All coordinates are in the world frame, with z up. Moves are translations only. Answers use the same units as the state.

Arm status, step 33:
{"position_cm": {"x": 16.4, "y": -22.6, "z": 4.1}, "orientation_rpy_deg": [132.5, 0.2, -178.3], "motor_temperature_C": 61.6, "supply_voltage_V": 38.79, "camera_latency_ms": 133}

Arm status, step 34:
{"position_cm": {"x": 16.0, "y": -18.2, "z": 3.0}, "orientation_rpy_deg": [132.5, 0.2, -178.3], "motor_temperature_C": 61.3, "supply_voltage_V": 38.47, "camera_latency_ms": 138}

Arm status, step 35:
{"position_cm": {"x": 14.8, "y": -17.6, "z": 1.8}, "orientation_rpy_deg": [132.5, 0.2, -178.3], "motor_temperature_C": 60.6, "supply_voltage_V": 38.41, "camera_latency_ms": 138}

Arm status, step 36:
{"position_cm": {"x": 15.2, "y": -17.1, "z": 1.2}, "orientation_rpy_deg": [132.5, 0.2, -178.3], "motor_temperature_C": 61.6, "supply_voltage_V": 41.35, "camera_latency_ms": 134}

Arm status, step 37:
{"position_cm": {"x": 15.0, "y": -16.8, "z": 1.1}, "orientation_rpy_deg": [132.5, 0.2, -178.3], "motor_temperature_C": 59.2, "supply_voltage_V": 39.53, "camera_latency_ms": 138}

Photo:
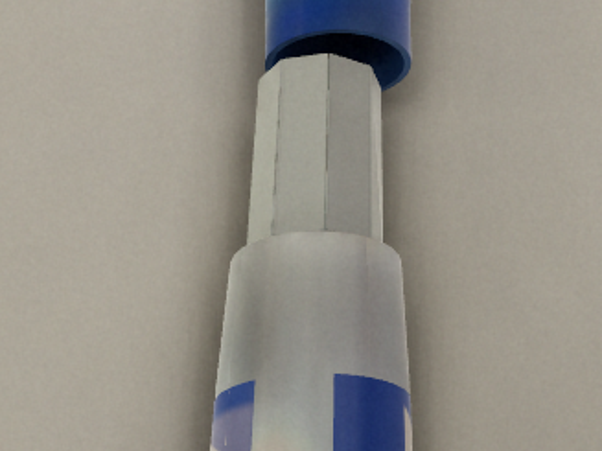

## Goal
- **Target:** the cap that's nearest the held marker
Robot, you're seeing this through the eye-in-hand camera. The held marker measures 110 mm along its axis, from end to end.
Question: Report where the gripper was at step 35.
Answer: {"x": 14.8, "y": -17.6, "z": 1.8}
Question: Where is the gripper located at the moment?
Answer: {"x": 15.0, "y": -16.8, "z": 1.1}
